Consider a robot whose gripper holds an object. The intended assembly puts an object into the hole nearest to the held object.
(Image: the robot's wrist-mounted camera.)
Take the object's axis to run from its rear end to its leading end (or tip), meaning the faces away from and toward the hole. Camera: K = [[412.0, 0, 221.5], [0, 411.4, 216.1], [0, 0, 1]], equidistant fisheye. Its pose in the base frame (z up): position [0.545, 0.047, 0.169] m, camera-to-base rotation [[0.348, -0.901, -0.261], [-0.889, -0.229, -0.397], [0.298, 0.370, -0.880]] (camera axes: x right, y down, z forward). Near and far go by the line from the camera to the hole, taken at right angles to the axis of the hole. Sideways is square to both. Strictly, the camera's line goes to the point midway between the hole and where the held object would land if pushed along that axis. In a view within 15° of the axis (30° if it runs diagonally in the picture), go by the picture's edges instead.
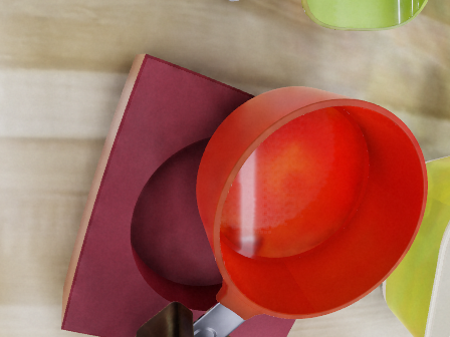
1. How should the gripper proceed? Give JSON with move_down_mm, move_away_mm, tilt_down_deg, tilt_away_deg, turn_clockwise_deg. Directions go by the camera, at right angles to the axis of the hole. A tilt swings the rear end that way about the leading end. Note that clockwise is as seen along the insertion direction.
{"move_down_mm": 29.1, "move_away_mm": -2.4, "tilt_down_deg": -4, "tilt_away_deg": 0, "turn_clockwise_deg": 0}

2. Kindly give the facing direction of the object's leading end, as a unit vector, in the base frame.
[0.07, -0.03, -1.00]

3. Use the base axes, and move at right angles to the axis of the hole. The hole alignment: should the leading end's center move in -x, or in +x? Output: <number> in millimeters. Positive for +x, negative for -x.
-25.7

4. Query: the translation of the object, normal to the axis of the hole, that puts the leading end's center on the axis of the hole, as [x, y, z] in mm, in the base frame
[-25.7, 13.9, 0.0]

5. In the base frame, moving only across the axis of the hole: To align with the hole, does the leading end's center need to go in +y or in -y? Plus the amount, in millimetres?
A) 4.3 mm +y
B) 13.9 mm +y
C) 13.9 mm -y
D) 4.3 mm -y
B

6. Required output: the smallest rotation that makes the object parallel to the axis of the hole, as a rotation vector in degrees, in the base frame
[2, 4, 0]

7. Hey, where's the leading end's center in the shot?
[290, 181]

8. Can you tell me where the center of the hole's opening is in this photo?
[227, 230]

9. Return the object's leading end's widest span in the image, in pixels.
188 px

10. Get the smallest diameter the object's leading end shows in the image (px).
162 px

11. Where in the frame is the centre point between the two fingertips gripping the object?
[184, 335]

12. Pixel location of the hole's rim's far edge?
[285, 278]

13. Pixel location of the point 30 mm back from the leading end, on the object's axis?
[327, 215]

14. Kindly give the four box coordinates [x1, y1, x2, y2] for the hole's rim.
[130, 134, 313, 311]

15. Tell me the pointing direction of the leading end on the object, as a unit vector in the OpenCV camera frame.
[-0.24, -0.42, 0.87]

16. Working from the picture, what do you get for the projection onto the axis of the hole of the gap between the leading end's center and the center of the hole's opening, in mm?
5.0 mm

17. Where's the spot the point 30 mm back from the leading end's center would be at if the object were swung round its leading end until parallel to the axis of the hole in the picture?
[332, 210]

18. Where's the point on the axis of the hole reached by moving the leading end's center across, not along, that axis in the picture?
[232, 235]

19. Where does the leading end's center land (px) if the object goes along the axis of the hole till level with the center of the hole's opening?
[284, 177]
